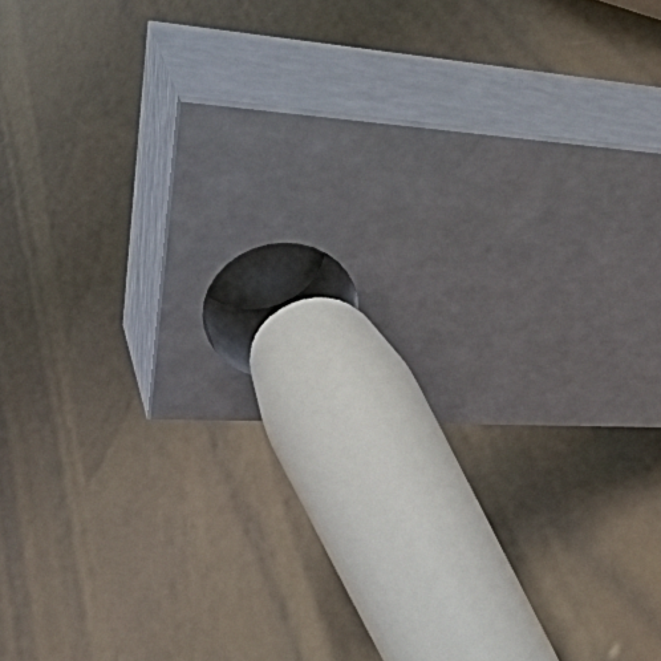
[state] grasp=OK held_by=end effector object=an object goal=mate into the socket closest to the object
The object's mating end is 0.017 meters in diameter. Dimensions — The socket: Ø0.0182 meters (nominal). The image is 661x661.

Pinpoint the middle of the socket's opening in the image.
[281, 311]

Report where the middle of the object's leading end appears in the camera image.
[307, 340]

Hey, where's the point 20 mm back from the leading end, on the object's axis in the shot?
[357, 440]

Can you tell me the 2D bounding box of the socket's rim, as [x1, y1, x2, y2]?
[202, 242, 358, 378]

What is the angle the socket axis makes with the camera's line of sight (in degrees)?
30

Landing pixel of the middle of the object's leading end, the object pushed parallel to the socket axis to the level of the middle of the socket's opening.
[293, 307]

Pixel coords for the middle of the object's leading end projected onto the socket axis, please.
[295, 344]

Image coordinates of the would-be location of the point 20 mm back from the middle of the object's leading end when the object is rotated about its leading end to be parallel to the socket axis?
[345, 429]

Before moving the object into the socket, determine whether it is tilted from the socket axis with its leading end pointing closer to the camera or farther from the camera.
closer

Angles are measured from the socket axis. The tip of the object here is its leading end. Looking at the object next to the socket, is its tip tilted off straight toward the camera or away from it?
Its tip is tilted off toward the camera.

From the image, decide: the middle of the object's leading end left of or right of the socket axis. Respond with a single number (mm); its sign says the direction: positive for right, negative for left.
1.4

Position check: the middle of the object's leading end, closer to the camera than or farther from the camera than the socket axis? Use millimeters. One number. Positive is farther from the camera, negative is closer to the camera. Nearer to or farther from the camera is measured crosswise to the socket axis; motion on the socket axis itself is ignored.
0.0

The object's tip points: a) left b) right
a

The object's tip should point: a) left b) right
b
